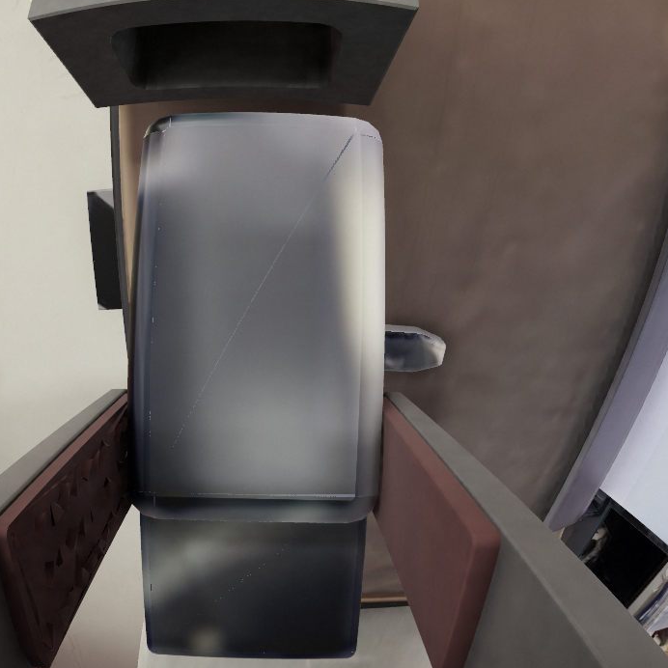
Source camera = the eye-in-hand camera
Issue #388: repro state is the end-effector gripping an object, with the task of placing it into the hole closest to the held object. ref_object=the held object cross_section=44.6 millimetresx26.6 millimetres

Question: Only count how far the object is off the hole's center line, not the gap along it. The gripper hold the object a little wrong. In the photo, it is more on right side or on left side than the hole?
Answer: Right side

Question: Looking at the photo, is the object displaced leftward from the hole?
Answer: No

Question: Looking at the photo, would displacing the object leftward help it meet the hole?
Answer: Yes

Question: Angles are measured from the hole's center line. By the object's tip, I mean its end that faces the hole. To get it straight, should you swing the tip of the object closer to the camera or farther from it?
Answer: closer

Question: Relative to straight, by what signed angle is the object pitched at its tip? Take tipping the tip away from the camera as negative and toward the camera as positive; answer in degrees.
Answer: -6°
